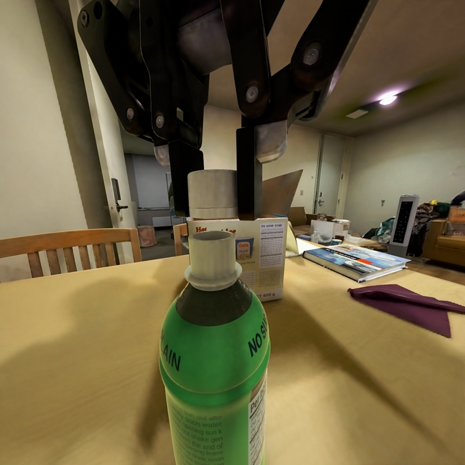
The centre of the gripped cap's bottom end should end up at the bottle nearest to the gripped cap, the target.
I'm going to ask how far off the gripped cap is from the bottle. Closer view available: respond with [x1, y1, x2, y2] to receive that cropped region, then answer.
[140, 150, 260, 270]
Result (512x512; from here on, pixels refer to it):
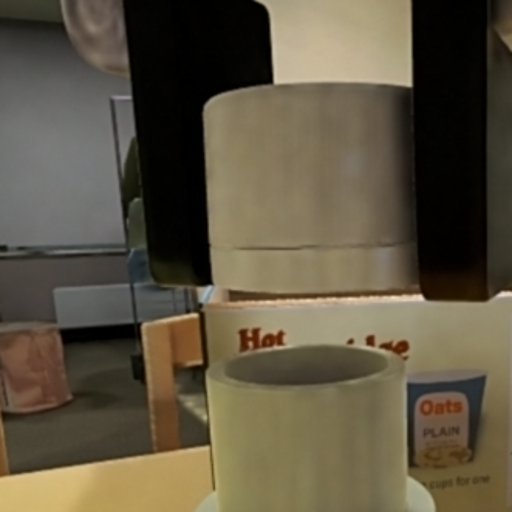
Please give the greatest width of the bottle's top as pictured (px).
201
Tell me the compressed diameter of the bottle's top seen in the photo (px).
45
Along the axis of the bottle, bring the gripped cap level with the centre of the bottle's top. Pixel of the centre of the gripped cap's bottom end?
(340, 358)
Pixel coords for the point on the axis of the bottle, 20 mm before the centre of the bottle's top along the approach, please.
(299, 202)
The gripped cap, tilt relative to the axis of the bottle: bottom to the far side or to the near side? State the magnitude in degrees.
0.2° to the far side
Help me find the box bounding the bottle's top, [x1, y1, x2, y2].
[205, 343, 406, 389]
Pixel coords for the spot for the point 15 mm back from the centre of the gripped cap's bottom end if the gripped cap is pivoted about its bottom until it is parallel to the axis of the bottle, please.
(333, 154)
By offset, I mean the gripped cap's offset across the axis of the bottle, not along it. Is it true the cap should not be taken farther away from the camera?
Yes
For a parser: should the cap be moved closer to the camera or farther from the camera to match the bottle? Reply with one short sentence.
It should be moved closer to the camera.
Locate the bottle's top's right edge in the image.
(405, 358)
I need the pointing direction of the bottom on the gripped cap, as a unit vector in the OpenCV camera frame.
[0.02, 0.98, 0.22]
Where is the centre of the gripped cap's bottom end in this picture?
(337, 277)
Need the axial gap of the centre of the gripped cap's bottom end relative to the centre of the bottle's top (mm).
10.6
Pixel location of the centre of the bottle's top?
(307, 362)
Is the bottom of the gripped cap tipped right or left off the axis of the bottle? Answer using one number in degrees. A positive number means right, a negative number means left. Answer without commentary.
0.4
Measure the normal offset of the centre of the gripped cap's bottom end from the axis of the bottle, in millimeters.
4.6
